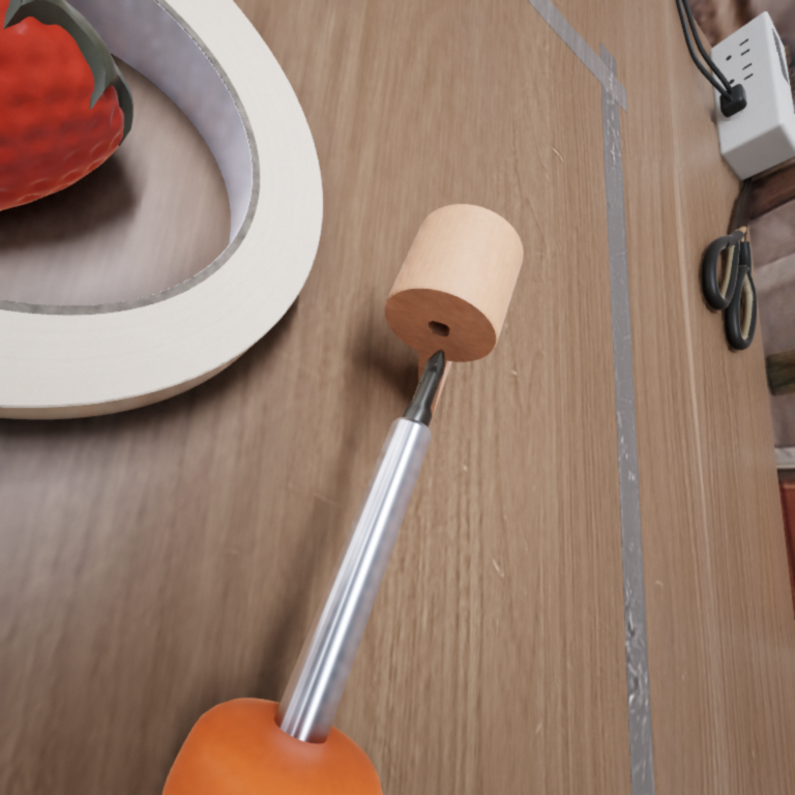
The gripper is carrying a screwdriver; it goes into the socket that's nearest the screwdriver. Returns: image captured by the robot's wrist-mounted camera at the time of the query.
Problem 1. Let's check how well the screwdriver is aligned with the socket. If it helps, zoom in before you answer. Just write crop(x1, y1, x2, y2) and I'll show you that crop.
crop(310, 260, 550, 500)
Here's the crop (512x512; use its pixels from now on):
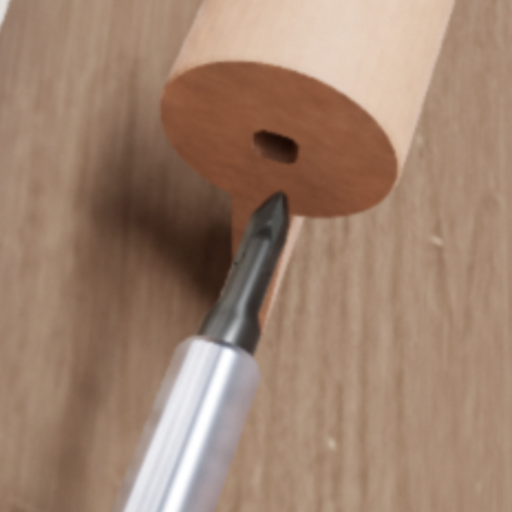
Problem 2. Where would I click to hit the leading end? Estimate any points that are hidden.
[281, 194]
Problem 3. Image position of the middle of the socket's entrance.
[275, 147]
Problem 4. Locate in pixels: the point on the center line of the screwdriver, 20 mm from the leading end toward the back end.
[216, 364]
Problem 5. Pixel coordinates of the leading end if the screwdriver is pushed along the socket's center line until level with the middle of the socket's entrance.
[301, 139]
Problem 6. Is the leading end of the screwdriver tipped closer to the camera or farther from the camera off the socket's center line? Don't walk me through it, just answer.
Farther
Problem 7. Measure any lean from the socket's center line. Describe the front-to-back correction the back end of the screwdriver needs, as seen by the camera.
Leaning away from the camera
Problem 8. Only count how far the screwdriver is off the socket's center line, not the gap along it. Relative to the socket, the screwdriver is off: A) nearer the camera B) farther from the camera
A
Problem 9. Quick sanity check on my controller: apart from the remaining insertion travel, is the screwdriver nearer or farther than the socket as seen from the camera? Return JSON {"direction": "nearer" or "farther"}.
{"direction": "nearer"}
